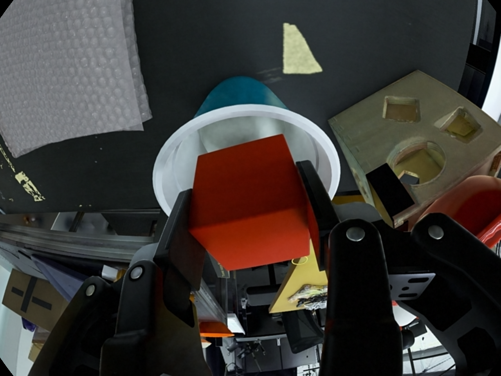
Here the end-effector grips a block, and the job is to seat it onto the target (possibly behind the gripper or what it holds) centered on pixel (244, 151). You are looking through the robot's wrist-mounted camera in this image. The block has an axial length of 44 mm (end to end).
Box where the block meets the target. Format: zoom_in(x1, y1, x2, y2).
zoom_in(150, 90, 340, 280)
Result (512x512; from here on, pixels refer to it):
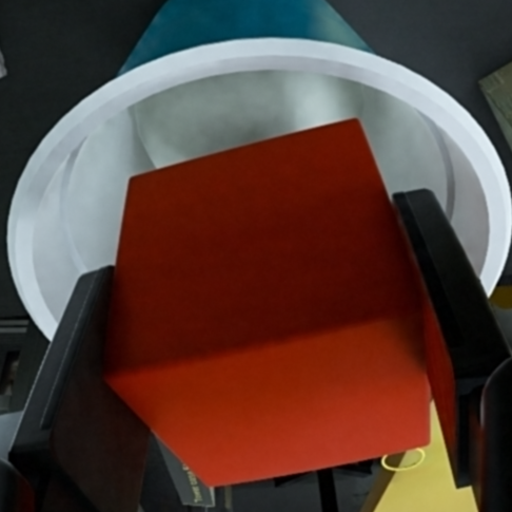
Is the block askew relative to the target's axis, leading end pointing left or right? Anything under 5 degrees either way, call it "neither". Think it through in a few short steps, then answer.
Leading end at (269, 229)
30 mm back along its center line: (284, 350)
If it were straight, that would be at (282, 347)
The difference has a component of 1.5 px right
At about 5.94 px/mm, that's 1.5 / 5.94 = 0.3 mm
Its back end leans asin(0.3 / 30) = 1° that way, so its leading end points left
Final answer: neither
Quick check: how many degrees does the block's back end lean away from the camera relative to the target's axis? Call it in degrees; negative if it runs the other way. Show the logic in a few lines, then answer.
If it were straight, the block would be seen about 42° from end-on
It's seen about 43° from end-on
Its back end leans 43 - 42 = 1° away from the camera, so its leading end points towards the camera
Final answer: +1
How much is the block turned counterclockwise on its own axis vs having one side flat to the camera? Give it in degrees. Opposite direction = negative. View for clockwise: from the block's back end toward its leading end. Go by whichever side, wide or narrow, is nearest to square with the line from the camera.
+9
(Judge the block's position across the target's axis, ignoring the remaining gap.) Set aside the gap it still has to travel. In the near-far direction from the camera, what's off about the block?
It's too near the camera.
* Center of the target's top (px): (254, 165)
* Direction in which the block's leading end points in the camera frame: [-0.08, -0.72, 0.69]
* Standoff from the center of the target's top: 29.0 mm
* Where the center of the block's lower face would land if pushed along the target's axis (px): (260, 150)
